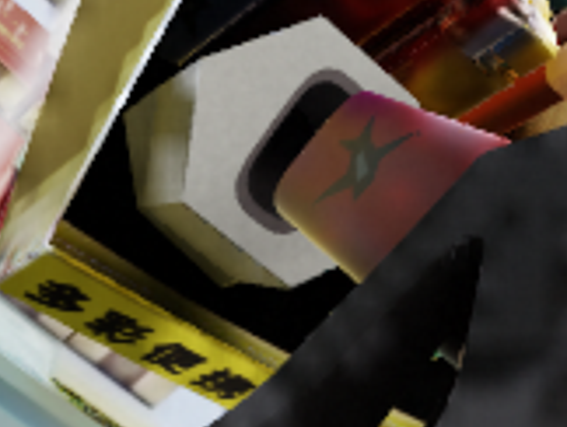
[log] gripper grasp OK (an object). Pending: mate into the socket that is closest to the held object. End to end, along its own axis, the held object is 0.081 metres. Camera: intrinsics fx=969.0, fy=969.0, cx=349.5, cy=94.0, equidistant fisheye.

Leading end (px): [332, 157]
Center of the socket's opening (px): [306, 149]
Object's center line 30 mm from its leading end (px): [411, 204]
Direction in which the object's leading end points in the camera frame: [-0.35, -0.14, 0.93]
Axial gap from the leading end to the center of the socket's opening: 21.8 mm
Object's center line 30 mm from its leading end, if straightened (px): [423, 139]
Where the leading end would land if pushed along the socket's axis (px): [284, 166]
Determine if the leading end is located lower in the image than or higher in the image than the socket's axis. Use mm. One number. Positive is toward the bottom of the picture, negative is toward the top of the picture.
2.0
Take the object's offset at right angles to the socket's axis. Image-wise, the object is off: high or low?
Low
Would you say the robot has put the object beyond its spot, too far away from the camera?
No
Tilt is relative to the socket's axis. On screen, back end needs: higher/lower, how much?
Higher, 14.6°
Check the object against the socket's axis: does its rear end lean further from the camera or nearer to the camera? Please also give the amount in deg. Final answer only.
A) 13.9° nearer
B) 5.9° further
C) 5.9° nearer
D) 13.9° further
C
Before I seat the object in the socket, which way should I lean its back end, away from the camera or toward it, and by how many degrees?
Away from the camera, by 5.9 degrees.
